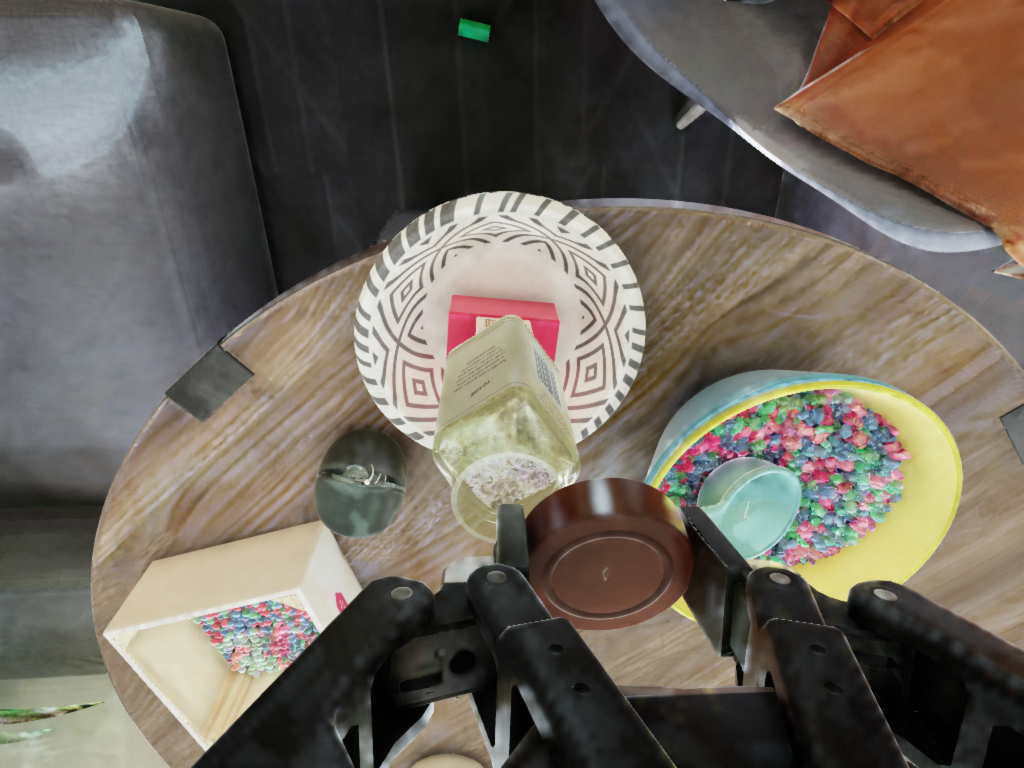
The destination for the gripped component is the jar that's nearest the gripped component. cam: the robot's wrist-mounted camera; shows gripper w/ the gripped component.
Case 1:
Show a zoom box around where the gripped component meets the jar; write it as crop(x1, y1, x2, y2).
crop(350, 260, 750, 660)
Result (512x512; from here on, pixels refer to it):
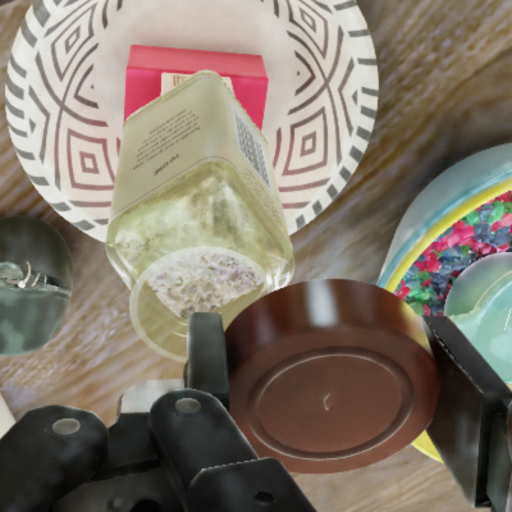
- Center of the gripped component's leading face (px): [320, 358]
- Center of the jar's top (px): [203, 308]
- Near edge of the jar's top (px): [192, 246]
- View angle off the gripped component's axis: 49 degrees
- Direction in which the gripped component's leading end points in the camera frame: [-0.03, -0.54, 0.84]
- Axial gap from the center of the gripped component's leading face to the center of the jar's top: 34.0 mm
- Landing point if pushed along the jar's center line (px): [297, 264]
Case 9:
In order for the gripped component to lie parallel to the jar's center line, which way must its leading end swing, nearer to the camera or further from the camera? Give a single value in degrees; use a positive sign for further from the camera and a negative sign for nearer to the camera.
+5
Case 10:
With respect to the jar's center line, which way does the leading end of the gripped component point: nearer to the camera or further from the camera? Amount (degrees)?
Nearer, 5 degrees
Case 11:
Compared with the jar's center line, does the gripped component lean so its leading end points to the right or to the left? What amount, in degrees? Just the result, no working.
Right, 1 degree
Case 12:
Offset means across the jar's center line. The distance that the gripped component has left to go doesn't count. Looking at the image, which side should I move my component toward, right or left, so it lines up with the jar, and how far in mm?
Left, 25.3 mm
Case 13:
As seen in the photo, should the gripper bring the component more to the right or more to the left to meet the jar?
It should bring it more to the left.
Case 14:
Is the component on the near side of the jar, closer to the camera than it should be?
Yes
